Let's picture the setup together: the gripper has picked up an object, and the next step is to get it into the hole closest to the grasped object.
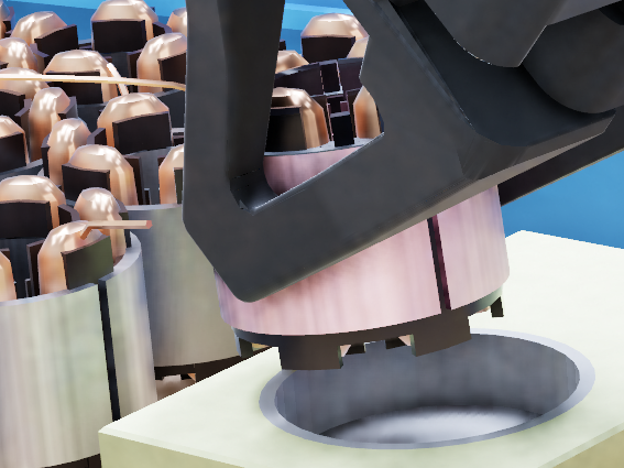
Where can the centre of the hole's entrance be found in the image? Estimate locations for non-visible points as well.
(426, 386)
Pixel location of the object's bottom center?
(371, 329)
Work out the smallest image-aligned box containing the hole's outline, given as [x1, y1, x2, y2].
[275, 333, 579, 443]
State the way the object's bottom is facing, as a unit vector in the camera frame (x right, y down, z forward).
[0.15, 0.97, 0.20]
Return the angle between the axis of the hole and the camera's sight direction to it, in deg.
70°
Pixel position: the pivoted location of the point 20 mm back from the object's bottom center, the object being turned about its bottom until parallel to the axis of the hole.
(357, 181)
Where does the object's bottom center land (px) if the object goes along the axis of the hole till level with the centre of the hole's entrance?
(376, 382)
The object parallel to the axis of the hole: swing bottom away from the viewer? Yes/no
yes
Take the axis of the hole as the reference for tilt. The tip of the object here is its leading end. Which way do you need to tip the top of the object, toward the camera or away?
toward
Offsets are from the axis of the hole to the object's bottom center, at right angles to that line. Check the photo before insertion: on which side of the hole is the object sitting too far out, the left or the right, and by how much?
The left, 6.4 mm
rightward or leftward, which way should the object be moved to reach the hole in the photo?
rightward
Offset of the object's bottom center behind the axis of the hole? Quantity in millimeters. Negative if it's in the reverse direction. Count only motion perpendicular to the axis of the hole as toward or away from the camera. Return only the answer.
3.2
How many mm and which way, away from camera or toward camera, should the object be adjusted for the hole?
3.2 mm toward the camera.
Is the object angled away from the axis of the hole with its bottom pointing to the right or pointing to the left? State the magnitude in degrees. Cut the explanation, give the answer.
right, 3°
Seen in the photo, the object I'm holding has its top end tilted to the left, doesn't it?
Yes
